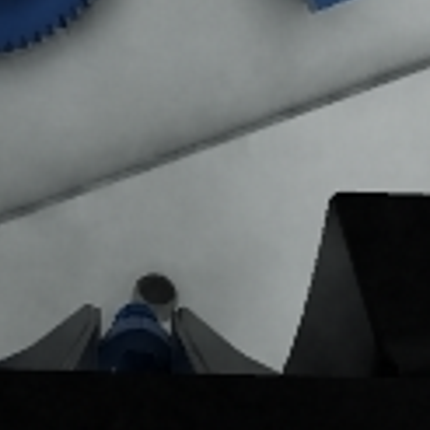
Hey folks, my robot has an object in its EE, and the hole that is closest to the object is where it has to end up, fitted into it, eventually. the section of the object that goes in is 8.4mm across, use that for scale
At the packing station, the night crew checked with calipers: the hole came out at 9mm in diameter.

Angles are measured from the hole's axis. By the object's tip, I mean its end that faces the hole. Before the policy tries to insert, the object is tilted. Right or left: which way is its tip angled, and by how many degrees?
Left, 4 degrees
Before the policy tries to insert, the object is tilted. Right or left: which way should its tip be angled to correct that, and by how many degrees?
Right, 4 degrees
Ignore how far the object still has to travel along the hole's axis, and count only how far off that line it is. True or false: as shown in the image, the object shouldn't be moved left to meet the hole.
True
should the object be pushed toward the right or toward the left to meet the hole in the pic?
toward the right
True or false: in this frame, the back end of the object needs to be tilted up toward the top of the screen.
False
